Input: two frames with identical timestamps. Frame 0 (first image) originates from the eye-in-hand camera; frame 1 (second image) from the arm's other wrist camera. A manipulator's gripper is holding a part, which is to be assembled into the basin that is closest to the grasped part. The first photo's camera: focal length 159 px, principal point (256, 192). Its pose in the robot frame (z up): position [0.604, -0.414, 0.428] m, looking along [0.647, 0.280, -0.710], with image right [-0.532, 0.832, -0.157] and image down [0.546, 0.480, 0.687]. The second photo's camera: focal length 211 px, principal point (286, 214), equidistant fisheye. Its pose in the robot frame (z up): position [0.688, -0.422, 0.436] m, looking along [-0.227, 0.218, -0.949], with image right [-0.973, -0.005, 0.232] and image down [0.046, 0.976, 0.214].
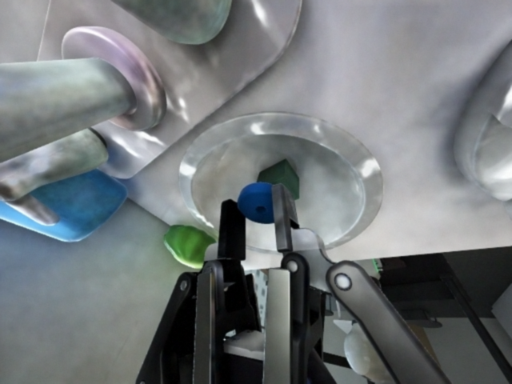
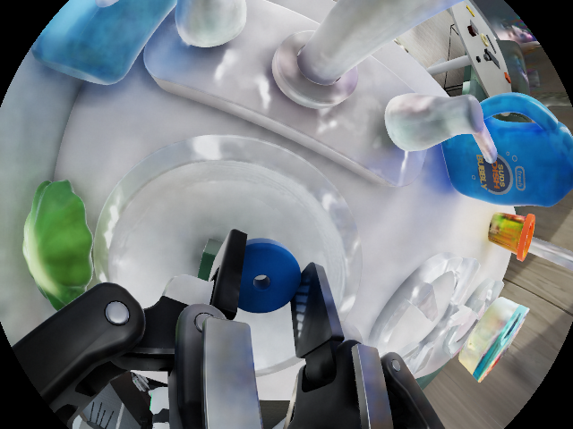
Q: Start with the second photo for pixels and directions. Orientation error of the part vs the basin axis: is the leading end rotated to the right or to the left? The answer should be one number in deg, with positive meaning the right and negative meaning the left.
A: 1

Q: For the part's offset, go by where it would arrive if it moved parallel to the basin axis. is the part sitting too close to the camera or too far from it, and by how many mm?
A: too close to the camera, 19 mm

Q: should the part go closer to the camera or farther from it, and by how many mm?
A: farther from the camera, 19 mm
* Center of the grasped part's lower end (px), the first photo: (263, 199)
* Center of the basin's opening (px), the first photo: (270, 212)
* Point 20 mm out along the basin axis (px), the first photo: (268, 232)
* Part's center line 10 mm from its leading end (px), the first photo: (261, 210)
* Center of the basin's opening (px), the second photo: (225, 296)
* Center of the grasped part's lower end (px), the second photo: (259, 272)
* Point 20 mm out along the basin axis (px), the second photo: (225, 320)
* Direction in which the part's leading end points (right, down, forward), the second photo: [-0.21, -0.20, 0.96]
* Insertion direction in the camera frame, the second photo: [-0.23, -0.21, 0.95]
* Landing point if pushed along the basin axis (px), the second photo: (257, 263)
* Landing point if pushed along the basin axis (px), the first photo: (265, 190)

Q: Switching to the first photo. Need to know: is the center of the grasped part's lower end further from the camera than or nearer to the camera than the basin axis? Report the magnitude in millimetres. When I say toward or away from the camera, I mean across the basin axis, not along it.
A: Nearer, 25 mm

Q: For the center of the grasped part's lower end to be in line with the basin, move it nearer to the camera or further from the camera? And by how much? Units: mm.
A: Further, 25 mm

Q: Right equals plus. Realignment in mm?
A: 7 mm

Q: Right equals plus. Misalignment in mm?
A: -7 mm
